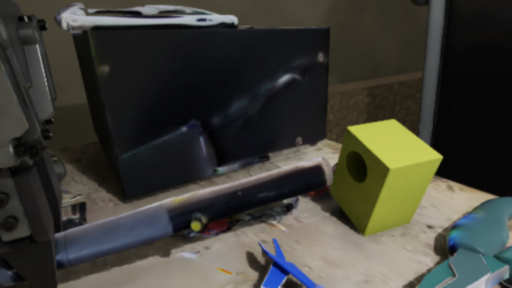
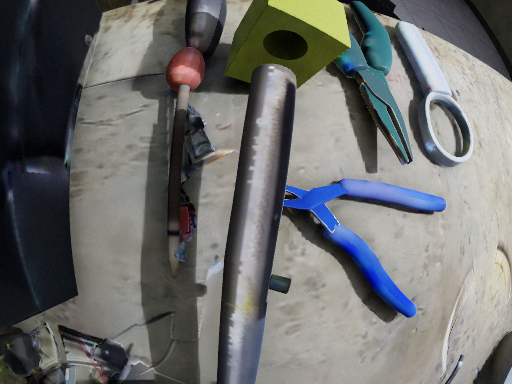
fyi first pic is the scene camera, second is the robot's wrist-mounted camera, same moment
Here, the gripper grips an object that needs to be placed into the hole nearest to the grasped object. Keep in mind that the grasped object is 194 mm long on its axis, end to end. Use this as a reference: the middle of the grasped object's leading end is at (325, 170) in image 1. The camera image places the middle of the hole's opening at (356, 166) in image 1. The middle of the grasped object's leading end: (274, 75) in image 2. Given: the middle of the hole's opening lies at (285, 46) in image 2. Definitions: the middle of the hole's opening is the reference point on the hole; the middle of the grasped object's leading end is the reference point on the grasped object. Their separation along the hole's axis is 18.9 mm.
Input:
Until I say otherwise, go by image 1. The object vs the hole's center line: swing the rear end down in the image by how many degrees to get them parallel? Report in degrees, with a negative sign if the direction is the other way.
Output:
-4

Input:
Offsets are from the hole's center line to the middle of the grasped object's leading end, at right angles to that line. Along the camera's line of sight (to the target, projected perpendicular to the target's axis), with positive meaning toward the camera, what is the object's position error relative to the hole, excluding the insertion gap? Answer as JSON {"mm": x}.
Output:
{"mm": -3.3}

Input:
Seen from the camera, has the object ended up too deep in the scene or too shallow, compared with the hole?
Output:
Too deep

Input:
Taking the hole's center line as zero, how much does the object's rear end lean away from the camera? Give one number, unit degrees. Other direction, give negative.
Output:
+2

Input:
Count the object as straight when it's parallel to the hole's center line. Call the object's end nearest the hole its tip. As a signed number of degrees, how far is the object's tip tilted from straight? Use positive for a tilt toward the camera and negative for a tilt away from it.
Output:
+2°
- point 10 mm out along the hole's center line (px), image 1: (342, 169)
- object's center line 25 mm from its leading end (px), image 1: (288, 182)
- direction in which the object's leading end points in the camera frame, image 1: [0.93, -0.23, 0.30]
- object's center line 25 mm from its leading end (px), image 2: (267, 131)
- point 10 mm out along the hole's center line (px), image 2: (284, 61)
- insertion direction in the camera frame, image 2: [0.11, -0.98, 0.15]
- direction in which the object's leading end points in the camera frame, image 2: [0.12, -0.99, 0.07]
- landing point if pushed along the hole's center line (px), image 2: (277, 44)
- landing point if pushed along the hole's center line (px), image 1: (352, 165)
